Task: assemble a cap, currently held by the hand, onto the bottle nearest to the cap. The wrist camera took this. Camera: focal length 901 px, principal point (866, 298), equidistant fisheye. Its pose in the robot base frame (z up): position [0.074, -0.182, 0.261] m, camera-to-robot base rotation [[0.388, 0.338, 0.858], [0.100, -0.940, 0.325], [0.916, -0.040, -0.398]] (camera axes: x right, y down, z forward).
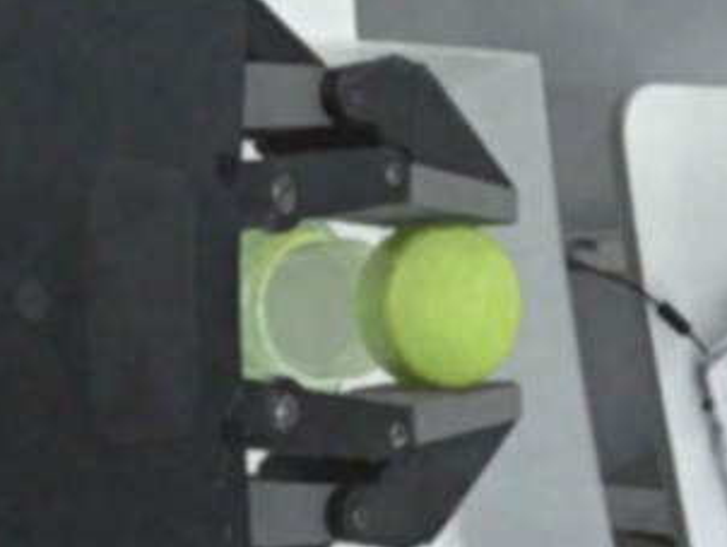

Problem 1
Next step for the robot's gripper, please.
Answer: Tilt the cap's back end 9° away from the camera, pivoting on its leading end. Shift the cap 11.9 mm toward the camera. Then push it straight on.

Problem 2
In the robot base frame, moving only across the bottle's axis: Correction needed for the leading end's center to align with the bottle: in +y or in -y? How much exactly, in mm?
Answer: -y, 4.2 mm

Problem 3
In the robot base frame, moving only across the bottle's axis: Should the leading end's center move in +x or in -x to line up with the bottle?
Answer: -x

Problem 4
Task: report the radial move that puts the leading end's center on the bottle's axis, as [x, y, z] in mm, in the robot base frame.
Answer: [-11.2, -4.2, 0.0]

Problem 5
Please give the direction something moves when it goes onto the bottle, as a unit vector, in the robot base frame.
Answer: [0.00, 0.00, -1.00]

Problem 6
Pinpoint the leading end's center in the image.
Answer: (424, 305)

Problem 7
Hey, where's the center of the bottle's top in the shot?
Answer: (350, 308)

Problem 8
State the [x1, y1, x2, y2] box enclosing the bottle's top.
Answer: [291, 239, 404, 378]

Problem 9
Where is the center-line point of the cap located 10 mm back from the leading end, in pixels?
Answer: (451, 304)

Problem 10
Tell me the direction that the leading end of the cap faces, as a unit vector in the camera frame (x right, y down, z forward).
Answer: [-0.84, 0.02, 0.54]

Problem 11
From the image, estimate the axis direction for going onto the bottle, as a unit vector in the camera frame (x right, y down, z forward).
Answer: [-0.92, 0.04, 0.40]

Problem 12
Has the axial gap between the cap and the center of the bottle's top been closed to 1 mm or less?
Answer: no

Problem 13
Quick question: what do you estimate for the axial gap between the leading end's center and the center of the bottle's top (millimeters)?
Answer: 8.0 mm

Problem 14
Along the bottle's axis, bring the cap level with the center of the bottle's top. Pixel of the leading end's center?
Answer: (400, 306)
